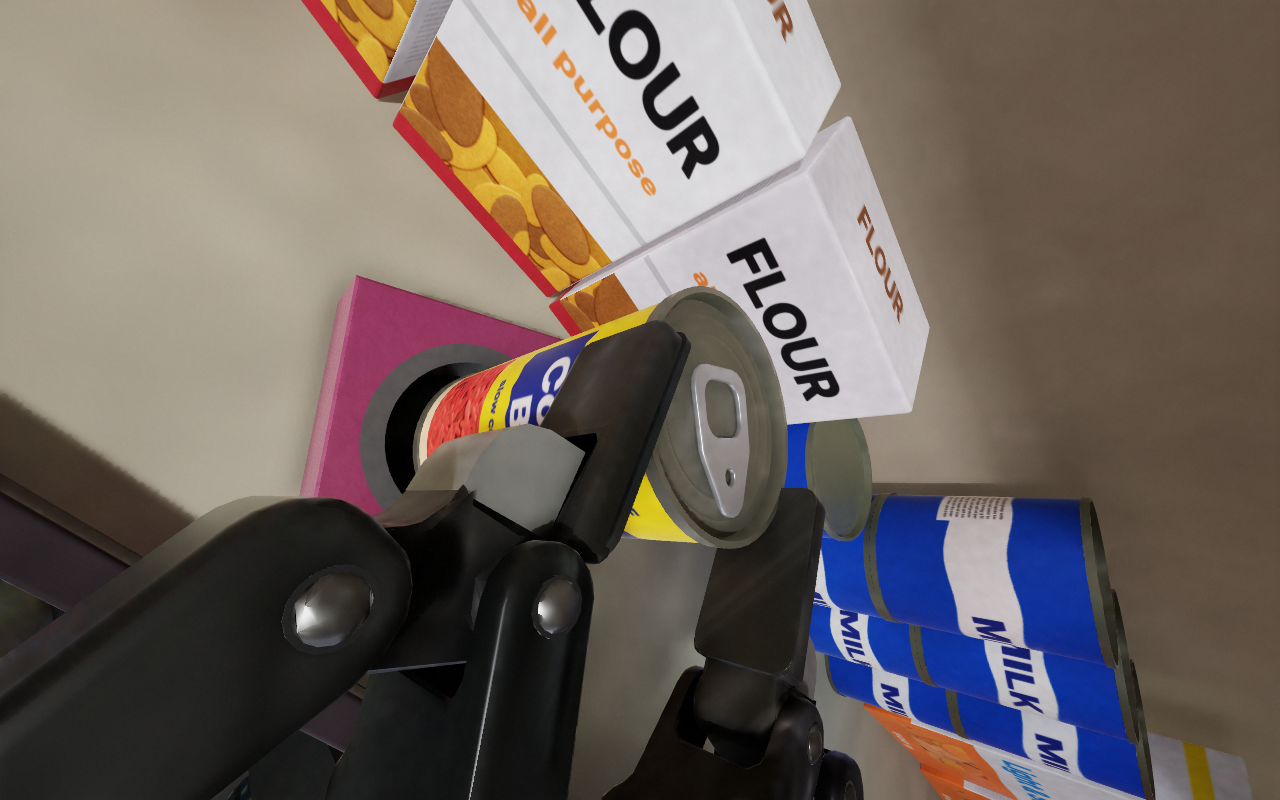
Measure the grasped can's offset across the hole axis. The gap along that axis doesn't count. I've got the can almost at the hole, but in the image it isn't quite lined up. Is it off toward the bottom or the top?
bottom

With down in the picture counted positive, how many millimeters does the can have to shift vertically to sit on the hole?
-3.7 mm

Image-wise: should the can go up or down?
Up

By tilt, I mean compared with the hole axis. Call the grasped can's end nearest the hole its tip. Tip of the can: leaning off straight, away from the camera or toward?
Toward

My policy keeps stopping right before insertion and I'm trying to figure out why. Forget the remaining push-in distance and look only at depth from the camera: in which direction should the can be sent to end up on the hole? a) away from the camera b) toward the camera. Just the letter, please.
b
